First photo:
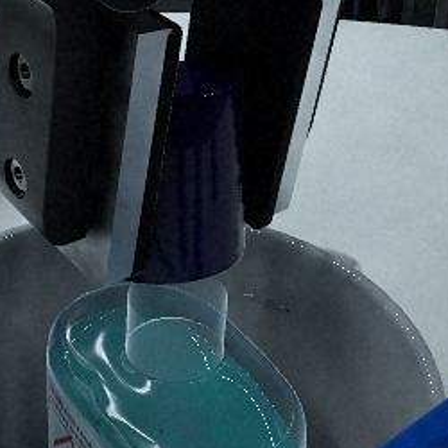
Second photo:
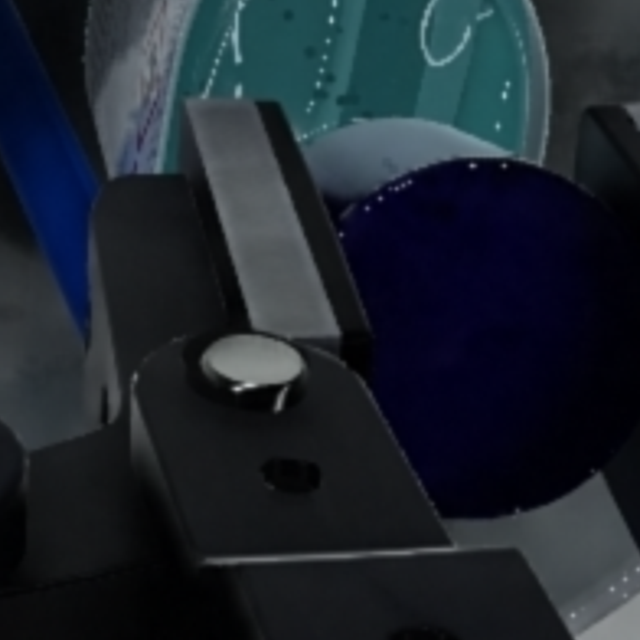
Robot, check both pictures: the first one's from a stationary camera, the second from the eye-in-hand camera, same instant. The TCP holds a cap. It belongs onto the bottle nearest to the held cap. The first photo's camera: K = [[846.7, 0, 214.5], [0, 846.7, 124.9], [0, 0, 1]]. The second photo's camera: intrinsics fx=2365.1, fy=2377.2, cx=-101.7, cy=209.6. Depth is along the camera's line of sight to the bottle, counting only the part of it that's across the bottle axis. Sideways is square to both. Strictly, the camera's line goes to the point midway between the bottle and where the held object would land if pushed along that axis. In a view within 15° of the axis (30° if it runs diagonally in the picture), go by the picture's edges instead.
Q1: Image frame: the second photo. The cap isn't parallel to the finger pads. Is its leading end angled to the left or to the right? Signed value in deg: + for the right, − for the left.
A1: 0
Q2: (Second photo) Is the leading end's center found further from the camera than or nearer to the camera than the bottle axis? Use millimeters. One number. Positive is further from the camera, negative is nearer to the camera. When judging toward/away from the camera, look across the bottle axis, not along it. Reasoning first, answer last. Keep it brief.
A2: The second photo: leading end at (392, 270), bottle at (361, 224)
The first photo: leading end at (169, 250), bottle at (177, 347)
Let g be the gap along the axis, d the offset away from the second photo's camera, and s the offset to the right in the second photo
s ≈ 0.2 mm
In the second photo it looks 4.0 mm out along the axis: 0.34 g + 0.94 d = 4.0
In the first photo it looks 13.9 mm out along the axis: 0.78 g - 0.18 d + 0.6 s = 13.9
Solving: g = 17.2 mm, d = -2.0 mm
Answer: -2.0
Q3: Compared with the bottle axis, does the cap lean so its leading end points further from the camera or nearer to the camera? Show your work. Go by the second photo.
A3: If it were straight, the cap would be seen about 21° from end-on
It's seen about 15° from end-on
Its rear end leans 21 - 15 = 6° nearer to the camera, so its leading end points further from the camera
Answer: Further
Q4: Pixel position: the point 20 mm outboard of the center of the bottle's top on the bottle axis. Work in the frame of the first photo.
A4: (182, 236)
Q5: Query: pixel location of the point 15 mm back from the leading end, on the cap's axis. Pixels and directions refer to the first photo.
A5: (164, 154)
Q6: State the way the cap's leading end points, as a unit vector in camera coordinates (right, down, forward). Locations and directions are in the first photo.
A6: [0.03, 0.96, 0.29]
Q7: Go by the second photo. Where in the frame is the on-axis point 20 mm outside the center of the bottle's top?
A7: (410, 308)
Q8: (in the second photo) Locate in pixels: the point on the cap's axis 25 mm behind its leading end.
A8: (474, 338)
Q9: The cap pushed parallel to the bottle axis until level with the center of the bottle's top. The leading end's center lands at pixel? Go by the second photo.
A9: (352, 202)
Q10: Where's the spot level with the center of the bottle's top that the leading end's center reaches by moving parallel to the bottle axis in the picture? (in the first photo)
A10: (165, 343)
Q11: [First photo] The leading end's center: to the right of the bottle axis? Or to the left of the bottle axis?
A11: Left
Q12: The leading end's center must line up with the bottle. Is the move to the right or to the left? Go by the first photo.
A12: Right
